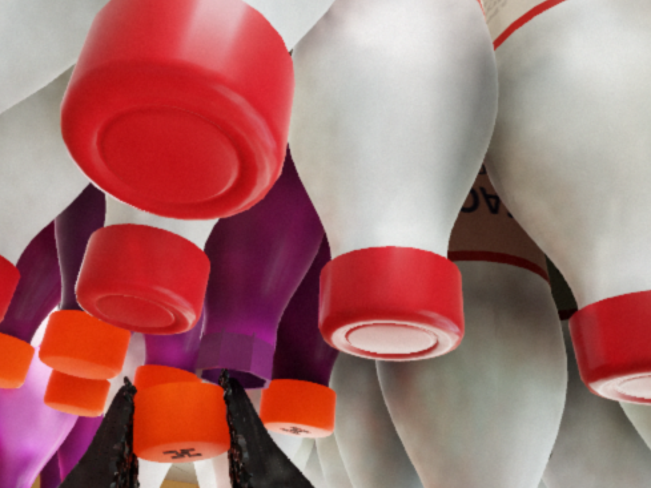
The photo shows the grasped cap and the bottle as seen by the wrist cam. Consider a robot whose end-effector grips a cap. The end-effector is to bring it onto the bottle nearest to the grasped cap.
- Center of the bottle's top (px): x=232, y=379
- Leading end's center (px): x=180, y=399
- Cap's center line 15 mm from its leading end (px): x=182, y=450
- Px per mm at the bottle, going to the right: 3.2
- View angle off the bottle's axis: 75°
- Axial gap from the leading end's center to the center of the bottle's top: 8.8 mm
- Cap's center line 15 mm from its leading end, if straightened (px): x=170, y=450
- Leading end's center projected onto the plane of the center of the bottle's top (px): x=185, y=371
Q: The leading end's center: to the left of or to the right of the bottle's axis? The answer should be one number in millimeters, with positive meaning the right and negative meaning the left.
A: -15.2
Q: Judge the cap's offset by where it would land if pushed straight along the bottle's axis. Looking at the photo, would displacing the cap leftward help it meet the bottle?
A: No
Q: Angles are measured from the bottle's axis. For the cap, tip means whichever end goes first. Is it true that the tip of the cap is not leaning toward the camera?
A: Yes
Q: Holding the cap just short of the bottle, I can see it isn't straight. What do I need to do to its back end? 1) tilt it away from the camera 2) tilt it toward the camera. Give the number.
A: 1
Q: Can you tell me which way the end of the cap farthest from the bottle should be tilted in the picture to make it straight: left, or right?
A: Left
